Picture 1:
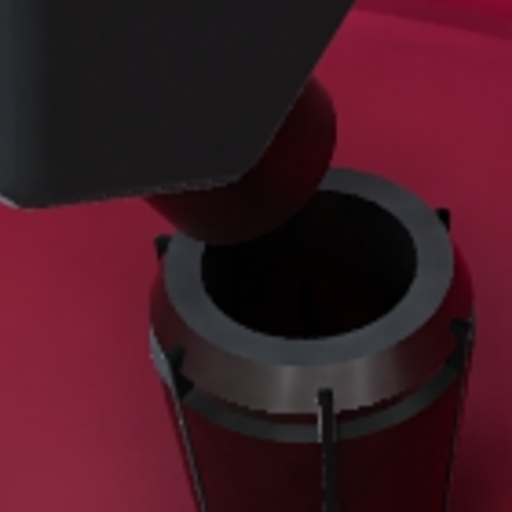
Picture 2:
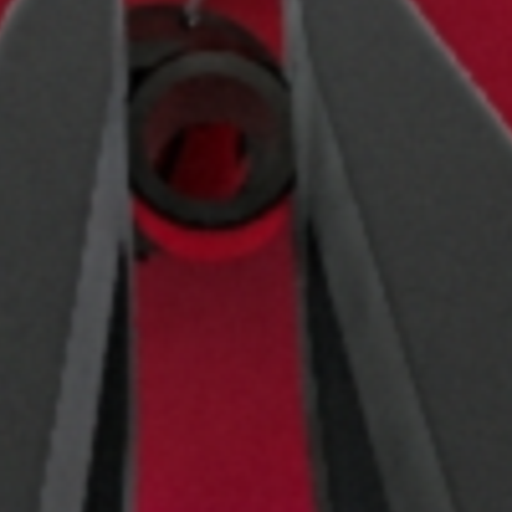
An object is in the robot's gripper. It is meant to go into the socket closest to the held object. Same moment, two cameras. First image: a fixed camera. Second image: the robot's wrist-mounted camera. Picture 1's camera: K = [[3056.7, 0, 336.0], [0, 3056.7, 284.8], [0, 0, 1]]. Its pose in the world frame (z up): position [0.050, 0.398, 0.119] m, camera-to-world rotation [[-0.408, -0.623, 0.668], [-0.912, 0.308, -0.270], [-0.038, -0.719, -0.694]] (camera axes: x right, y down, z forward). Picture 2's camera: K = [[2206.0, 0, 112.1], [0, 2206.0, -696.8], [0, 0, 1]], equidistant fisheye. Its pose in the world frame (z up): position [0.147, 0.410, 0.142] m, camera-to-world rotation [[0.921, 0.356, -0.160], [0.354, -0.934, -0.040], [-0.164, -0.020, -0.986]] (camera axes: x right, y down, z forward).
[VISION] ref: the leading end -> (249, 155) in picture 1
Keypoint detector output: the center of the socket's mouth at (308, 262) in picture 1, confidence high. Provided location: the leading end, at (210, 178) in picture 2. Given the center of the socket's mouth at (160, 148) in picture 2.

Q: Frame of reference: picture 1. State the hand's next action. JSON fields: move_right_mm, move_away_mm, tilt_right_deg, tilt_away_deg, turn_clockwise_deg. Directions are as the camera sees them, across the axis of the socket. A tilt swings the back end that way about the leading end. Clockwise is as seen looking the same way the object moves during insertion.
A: {"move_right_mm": 2.4, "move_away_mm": -2.5, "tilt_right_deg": 26, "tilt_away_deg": 16, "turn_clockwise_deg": 0}
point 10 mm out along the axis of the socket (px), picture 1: (299, 100)
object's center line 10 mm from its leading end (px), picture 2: (211, 151)
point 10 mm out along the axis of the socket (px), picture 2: (133, 212)
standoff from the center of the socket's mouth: 4.7 mm
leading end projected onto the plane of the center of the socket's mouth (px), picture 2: (220, 149)
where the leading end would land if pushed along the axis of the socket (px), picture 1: (254, 229)
